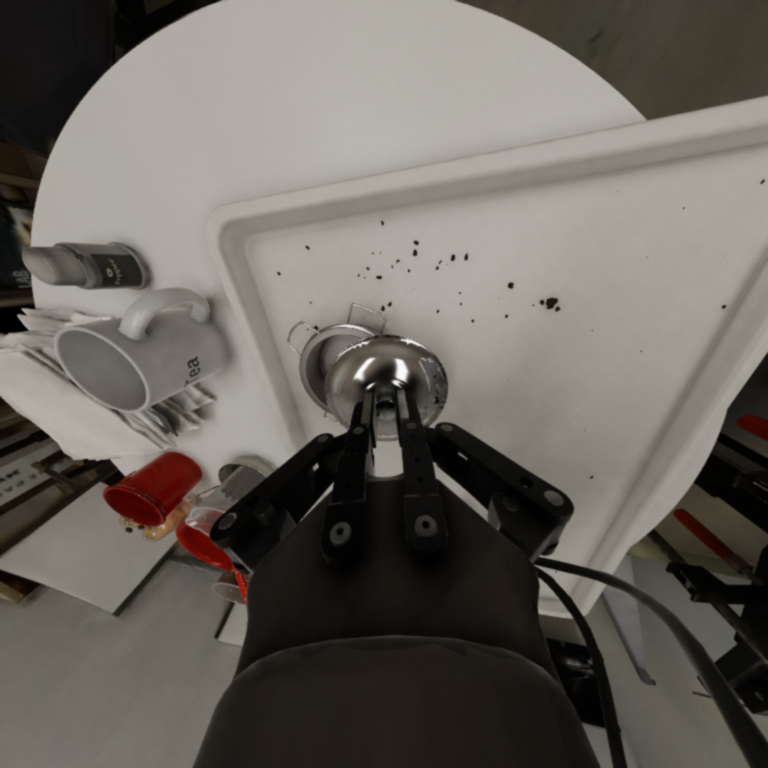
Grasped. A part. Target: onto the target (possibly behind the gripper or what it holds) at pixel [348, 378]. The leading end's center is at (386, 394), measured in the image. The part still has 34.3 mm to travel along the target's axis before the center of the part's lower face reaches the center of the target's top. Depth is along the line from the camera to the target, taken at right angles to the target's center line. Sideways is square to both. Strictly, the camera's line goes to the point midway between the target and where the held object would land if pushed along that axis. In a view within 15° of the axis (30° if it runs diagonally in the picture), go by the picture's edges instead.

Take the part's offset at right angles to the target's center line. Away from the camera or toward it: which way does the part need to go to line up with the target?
away
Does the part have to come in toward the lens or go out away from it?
out
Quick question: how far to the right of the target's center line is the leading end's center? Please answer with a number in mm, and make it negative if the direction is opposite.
35.7
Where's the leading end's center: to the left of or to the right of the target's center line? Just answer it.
right
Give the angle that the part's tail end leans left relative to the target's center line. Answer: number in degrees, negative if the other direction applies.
-8
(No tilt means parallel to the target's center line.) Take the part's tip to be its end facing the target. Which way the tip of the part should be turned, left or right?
It should be turned to the right.
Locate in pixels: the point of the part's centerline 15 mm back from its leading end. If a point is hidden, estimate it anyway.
(386, 405)
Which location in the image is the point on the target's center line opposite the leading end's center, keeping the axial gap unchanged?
(336, 396)
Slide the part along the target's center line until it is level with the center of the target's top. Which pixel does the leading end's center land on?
(391, 376)
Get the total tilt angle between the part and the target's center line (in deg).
8
